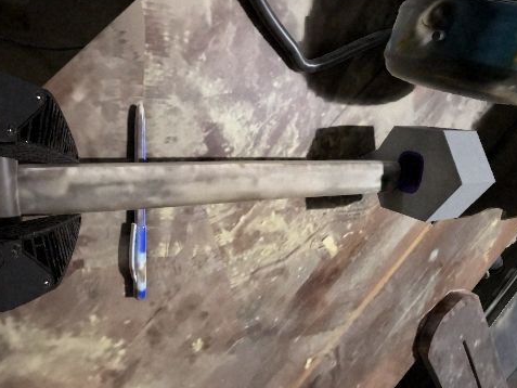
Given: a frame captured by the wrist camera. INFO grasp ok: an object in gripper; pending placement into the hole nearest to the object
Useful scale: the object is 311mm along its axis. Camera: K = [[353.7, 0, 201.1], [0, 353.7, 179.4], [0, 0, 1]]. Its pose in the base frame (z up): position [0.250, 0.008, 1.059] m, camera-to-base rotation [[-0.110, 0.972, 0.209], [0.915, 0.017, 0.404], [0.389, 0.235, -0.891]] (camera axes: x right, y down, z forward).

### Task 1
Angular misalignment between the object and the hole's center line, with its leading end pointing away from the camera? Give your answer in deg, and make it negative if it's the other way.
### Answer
+1

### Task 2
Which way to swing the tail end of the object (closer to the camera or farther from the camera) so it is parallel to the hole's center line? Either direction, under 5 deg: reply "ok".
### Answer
ok

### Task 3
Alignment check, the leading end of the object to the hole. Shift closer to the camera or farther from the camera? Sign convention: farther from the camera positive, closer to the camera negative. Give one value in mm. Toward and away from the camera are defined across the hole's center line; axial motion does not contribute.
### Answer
-13

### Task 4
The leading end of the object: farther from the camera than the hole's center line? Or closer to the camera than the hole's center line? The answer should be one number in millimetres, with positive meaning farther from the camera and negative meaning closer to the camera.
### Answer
+13

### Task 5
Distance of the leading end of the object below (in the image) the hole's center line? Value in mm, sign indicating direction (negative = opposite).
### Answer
+2

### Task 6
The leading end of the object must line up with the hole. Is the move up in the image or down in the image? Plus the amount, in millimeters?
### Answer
up, 2 mm

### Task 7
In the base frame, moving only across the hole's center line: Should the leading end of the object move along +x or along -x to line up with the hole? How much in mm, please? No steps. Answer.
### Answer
-x, 6 mm

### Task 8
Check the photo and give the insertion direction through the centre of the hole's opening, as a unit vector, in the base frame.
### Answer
[-0.07, 1.00, 0.00]

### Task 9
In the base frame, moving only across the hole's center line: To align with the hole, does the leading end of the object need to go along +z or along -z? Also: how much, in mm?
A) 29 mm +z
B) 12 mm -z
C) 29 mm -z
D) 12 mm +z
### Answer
D

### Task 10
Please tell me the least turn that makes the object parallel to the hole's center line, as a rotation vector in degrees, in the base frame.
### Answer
[1, 0, 1]

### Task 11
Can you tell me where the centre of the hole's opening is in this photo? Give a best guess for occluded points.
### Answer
[408, 172]

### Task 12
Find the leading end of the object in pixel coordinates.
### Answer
[391, 175]

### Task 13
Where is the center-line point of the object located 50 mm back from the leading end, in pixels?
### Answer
[346, 177]

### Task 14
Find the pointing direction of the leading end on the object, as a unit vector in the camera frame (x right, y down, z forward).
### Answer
[0.91, -0.04, 0.41]

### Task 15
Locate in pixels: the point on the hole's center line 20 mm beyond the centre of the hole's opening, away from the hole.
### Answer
[391, 173]

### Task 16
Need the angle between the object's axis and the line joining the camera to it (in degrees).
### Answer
38 deg

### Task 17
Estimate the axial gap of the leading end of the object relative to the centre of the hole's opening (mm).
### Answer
3 mm

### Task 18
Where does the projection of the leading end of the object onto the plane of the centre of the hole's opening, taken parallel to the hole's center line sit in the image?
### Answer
[394, 175]

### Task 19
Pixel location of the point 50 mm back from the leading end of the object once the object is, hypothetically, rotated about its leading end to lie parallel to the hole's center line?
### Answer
[345, 178]

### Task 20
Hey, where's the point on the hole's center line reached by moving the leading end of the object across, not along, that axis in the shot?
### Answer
[405, 172]
